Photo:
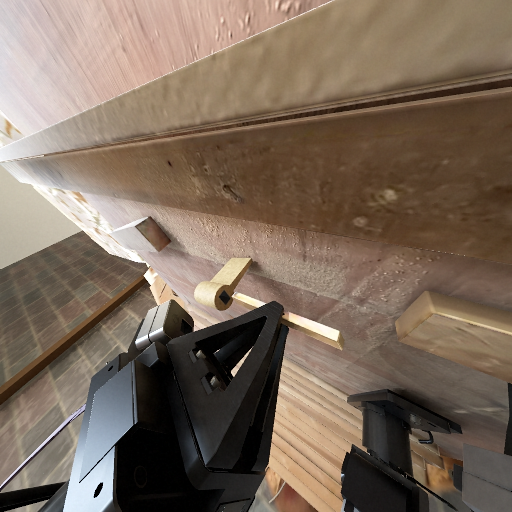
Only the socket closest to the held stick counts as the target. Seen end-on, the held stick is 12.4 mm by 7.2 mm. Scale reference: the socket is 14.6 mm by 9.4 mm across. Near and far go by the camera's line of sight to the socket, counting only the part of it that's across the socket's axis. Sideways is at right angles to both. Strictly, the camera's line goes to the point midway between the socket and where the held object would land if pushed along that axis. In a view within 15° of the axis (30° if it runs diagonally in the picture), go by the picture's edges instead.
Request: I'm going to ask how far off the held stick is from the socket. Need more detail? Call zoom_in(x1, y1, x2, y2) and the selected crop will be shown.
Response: zoom_in(180, 230, 280, 330)
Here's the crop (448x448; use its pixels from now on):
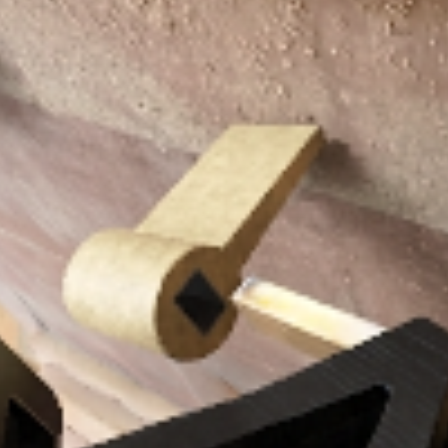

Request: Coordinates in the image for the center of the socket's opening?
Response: (201, 302)

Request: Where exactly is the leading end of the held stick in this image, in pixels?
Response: (249, 302)

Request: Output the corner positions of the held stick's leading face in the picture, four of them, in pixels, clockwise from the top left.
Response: (247, 273), (269, 306), (251, 329), (228, 297)

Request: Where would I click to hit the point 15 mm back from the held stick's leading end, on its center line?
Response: (294, 320)

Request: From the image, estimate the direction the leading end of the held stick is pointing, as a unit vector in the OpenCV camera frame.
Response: [-0.75, -0.09, 0.65]

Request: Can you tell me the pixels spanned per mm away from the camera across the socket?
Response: 3.0

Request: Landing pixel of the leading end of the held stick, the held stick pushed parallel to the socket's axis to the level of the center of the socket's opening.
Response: (210, 292)

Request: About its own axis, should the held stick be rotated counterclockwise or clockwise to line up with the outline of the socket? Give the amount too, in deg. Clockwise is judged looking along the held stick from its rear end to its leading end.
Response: Can't tell exactly from this view: probably between 19° clockwise and 10° counterclockwise. A closer look or another angle would help.

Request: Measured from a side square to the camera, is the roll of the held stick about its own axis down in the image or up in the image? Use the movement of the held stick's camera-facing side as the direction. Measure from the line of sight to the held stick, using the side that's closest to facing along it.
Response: up

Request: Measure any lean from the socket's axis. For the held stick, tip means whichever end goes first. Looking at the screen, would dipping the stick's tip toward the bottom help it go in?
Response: Yes

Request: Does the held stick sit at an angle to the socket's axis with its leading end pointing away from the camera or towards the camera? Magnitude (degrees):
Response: 1° away
